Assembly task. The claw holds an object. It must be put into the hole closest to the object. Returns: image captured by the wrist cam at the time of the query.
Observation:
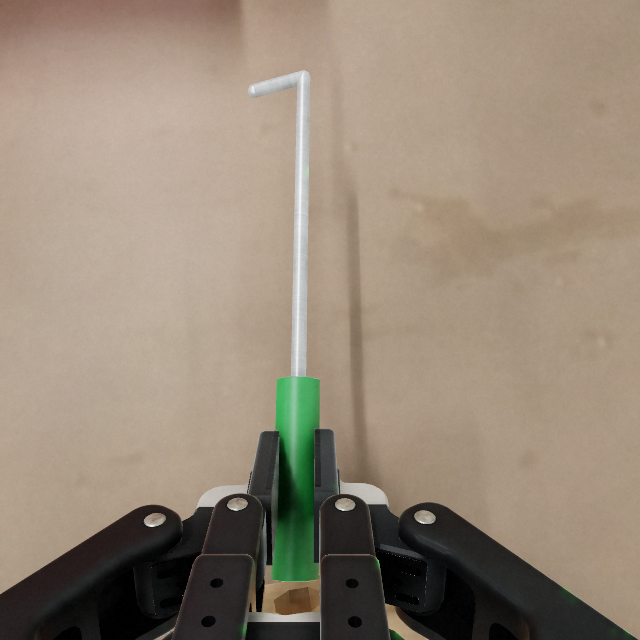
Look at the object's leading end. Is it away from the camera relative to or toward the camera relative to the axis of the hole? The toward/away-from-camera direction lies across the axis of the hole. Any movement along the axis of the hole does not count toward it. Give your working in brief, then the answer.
Leading end at (294, 578), hole at (298, 601)
Gap along the axis ≈ 9.0 mm
Pushed straight in, it lands at (299, 607)
Its miss has a component of 6.9 px toward the camera
Scale that way ≈ 1.72 px/mm
Offset = 6.9 / 1.72 = 4.0 mm
So: Toward
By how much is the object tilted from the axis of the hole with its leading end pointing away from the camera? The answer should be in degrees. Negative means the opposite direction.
-18
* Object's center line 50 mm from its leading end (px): (297, 410)
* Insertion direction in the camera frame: [0.16, 0.99, 0.03]
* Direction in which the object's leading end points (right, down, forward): [-0.01, 0.96, -0.29]
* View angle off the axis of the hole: 62°
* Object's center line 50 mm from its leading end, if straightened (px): (268, 414)
